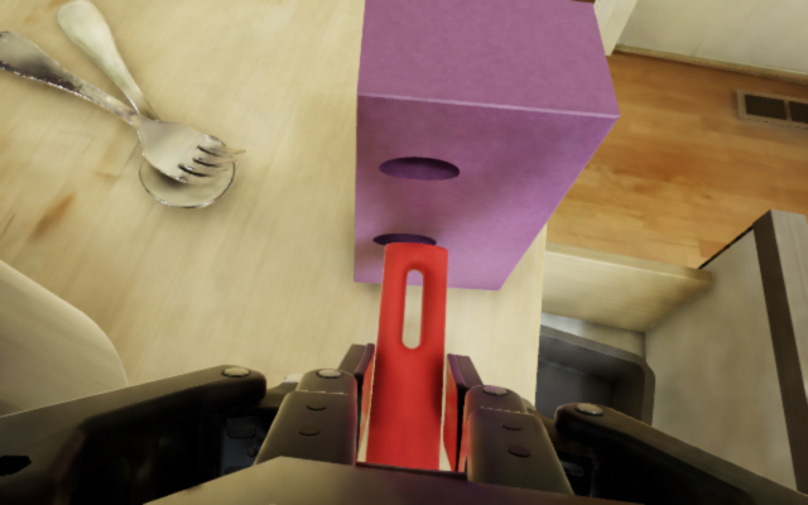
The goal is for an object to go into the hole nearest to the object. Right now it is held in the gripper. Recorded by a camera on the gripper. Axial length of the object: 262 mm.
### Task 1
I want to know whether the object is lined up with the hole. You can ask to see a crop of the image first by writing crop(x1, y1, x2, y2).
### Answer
crop(200, 80, 620, 500)
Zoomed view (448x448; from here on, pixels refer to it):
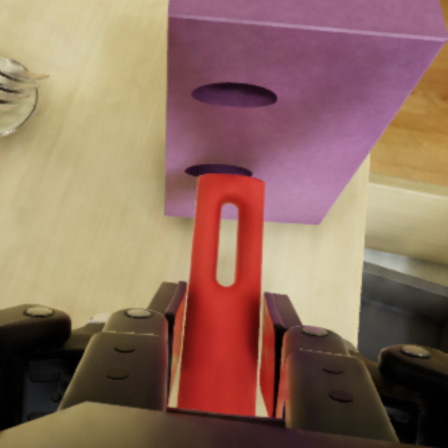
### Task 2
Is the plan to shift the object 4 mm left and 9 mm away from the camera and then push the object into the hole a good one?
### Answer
No. Swing the object's tail end 4 degrees right and 2 degrees towards the camera, pivoting on its leading end. Then make that move, and guide it straight in.
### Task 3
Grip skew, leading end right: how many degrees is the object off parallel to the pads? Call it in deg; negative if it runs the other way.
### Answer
-1
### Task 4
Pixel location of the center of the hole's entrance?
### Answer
[218, 171]
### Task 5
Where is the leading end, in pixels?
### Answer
[232, 176]
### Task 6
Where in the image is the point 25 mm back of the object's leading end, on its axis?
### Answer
[226, 251]
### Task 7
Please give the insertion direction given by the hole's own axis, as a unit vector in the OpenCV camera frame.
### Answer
[0.02, -0.88, 0.47]
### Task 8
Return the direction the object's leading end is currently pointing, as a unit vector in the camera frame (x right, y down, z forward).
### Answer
[0.08, -0.90, 0.43]
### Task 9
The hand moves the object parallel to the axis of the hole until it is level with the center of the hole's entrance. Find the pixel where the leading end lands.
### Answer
[232, 158]
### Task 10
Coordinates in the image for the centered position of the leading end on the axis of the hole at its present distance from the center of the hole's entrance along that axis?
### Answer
[218, 188]
